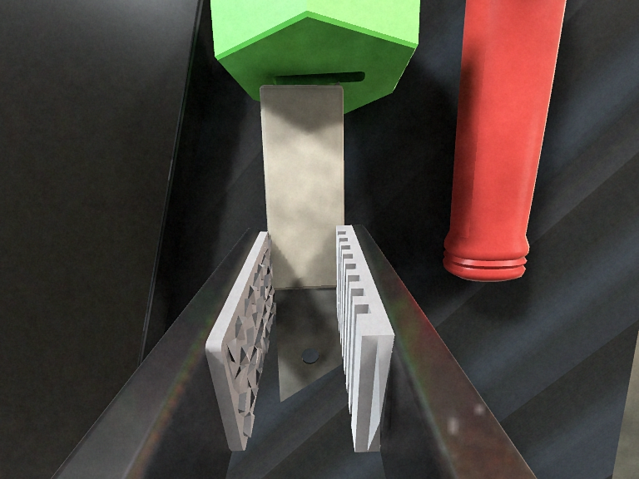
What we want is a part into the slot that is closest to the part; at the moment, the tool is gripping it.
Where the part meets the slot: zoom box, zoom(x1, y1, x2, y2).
zoom(140, 20, 500, 380)
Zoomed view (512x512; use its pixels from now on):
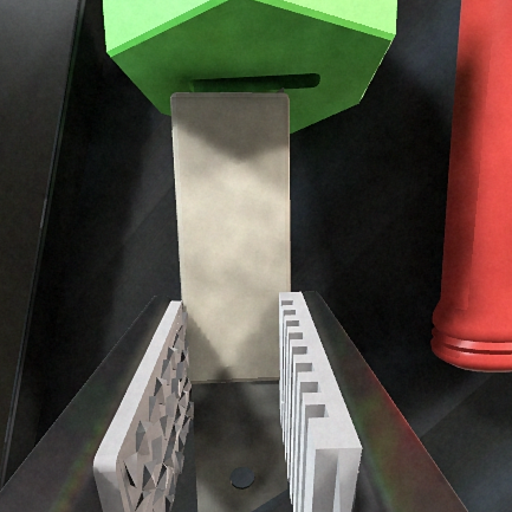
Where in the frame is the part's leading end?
(232, 86)
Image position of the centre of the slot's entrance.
(253, 83)
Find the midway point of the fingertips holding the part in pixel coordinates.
(238, 351)
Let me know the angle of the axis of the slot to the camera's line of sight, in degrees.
68
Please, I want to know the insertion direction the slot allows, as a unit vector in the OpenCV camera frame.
[-0.02, -0.98, -0.17]
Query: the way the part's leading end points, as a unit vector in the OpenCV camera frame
[0.00, -0.99, -0.17]
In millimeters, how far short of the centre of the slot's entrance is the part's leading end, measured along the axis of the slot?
1.6 mm
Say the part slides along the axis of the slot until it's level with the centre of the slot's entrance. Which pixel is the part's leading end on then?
(231, 75)
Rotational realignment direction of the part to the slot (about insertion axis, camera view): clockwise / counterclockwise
counterclockwise
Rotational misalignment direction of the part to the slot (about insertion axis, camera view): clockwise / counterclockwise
clockwise
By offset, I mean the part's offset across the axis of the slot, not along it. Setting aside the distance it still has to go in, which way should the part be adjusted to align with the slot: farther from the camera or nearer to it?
Farther
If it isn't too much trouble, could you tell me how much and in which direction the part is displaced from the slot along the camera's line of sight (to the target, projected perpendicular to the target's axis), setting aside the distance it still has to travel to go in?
3.2 mm toward the camera
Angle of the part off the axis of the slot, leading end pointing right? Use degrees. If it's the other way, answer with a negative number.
1
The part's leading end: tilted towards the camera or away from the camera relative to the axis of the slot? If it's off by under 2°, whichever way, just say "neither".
neither
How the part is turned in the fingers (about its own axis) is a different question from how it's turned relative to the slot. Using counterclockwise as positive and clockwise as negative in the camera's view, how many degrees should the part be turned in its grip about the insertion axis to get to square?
+3°
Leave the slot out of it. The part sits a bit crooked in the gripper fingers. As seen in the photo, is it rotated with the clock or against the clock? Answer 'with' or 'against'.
with
